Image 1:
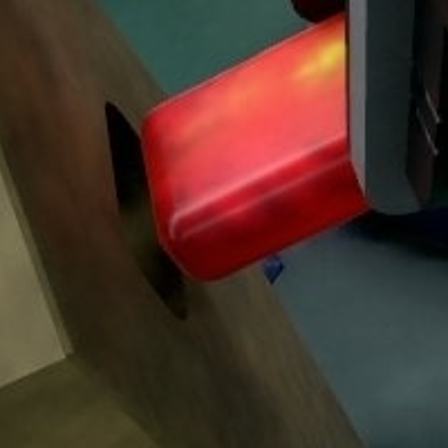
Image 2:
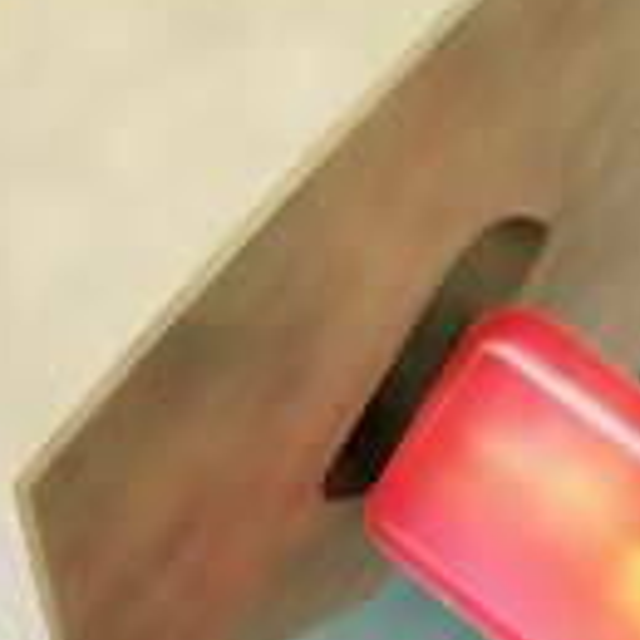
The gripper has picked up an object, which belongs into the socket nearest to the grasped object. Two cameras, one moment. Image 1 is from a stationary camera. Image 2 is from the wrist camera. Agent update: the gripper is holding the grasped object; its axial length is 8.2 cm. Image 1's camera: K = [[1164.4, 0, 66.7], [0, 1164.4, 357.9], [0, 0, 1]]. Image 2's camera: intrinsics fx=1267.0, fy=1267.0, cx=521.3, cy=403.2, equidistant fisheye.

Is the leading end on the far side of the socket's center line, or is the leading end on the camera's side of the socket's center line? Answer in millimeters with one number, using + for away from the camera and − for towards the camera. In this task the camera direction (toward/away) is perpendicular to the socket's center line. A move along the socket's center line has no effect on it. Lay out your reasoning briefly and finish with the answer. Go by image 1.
Image 1: leading end at (156, 204), socket at (145, 207)
Image 2: leading end at (428, 408), socket at (432, 366)
Let g be the gap along the axis, d the offset away from image 1's camera, and s the offset downward in image 1
s ≈ 0.3 mm
In image 1 it looks 1.4 mm out along the axis: 0.96 g + 0.27 d = 1.4
In image 2 it looks 2.7 mm across the axis (down is positive): -0.97 d + 0.26 s = 2.7
Solving: g = 2.2 mm, d = -2.7 mm
Answer: -2.7
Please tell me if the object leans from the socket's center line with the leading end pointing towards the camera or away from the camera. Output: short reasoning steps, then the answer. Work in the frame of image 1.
If it were straight, the object would be seen about 75° from end-on
It's seen about 78° from end-on
Its tail end leans 78 - 75 = 3° away from the camera, so its leading end points towards the camera
Answer: Towards
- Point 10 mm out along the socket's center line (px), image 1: (218, 170)
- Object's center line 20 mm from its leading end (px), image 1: (313, 127)
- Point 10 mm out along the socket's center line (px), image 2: (524, 446)
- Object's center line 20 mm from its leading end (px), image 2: (627, 567)
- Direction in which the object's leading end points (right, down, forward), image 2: [-0.77, -0.60, 0.23]
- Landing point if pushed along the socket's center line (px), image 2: (408, 391)
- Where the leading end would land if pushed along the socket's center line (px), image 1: (140, 212)
